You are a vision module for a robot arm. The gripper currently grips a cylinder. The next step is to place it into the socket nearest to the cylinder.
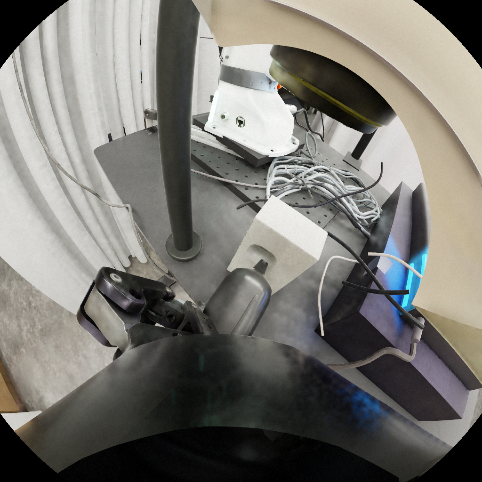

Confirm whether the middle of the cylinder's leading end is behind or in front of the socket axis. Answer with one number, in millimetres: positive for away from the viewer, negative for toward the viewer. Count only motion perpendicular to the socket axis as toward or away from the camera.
-2.3
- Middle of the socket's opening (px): [261, 257]
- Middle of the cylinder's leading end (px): [263, 262]
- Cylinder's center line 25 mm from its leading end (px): [251, 282]
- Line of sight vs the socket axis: 56 deg
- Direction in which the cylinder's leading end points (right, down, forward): [0.50, -0.67, 0.55]
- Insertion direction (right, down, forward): [0.49, -0.66, 0.57]
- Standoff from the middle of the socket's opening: 5.8 mm
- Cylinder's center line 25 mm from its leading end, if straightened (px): [251, 282]
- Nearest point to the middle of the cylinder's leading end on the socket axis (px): [258, 261]
